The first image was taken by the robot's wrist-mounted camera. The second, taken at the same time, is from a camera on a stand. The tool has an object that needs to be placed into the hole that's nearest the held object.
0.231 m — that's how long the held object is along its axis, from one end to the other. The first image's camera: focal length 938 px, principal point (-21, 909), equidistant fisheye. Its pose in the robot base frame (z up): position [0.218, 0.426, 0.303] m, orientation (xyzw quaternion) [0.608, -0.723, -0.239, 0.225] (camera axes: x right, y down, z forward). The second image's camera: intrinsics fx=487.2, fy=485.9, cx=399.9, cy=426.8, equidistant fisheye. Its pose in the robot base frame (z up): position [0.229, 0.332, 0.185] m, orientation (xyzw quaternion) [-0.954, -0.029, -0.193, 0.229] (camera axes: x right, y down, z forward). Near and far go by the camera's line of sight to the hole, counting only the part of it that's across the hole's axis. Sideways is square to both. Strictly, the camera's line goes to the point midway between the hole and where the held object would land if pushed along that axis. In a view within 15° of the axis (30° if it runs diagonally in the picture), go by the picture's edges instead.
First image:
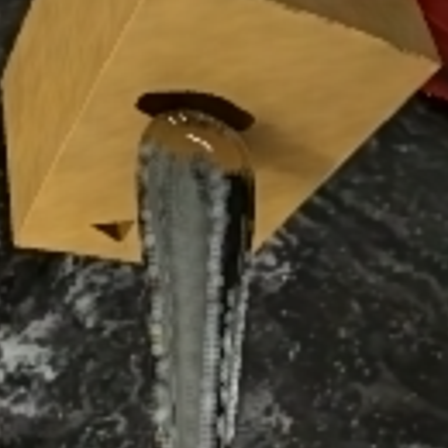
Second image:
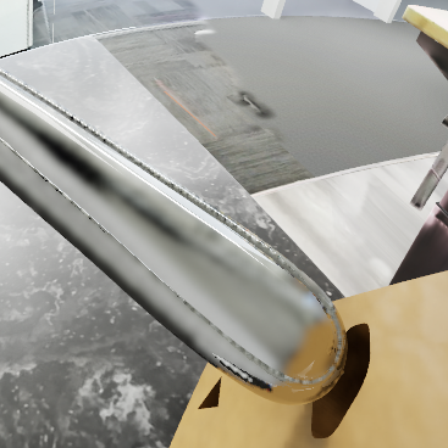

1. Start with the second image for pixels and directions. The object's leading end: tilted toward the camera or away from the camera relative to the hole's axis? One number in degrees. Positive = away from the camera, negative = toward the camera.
-9

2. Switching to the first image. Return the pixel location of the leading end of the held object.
(195, 114)

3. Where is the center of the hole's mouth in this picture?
(195, 112)

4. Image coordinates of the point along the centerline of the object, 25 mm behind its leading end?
(196, 222)

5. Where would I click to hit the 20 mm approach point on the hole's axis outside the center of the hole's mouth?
(210, 189)

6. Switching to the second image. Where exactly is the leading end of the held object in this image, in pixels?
(337, 374)

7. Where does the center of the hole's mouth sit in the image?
(340, 377)

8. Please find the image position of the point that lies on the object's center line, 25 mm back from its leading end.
(217, 283)

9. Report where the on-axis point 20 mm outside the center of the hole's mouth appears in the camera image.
(253, 307)

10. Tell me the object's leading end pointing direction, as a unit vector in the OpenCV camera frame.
[0.66, 0.50, 0.57]

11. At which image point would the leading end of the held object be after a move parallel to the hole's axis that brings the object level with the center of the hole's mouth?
(340, 377)

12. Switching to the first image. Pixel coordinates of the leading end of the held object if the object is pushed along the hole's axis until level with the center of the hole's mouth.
(195, 112)
